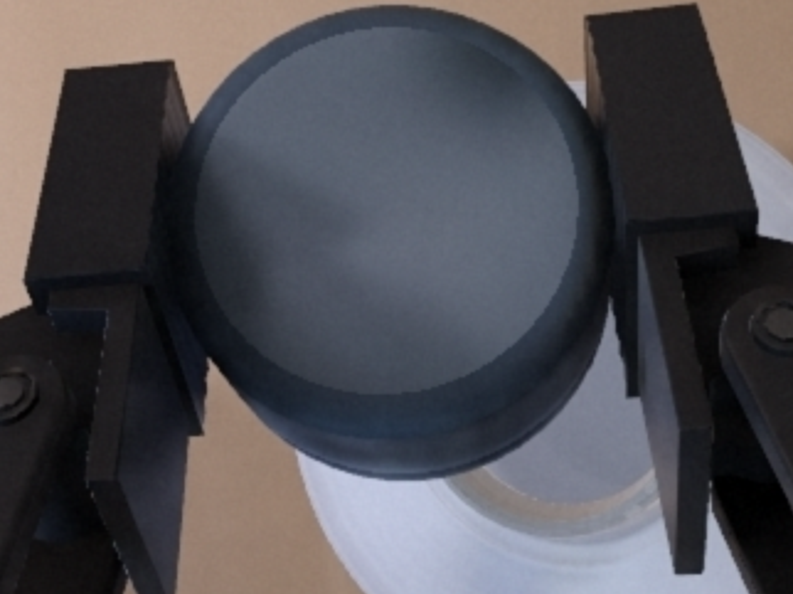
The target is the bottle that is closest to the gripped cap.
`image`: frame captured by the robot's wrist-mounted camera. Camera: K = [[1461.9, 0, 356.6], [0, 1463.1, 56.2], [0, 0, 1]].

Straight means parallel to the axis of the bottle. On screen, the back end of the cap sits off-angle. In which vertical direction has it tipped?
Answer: Up

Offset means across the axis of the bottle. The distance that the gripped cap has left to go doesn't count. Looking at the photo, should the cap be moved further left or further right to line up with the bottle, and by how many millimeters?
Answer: Further right, 9.2 mm

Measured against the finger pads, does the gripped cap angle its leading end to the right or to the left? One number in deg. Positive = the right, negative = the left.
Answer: 0

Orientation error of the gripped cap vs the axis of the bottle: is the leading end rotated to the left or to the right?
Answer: Left

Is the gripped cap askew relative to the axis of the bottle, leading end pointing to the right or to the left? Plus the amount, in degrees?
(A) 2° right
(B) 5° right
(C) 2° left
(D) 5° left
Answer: D

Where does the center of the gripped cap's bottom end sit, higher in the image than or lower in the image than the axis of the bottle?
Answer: Higher
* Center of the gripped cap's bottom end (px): [406, 275]
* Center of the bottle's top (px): [550, 387]
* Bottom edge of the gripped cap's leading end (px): [404, 482]
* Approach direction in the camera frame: [0.21, 0.19, 0.96]
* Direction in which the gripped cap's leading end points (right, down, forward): [0.12, 0.41, 0.90]
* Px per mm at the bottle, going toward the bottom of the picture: 12.0
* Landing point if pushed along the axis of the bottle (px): [442, 285]
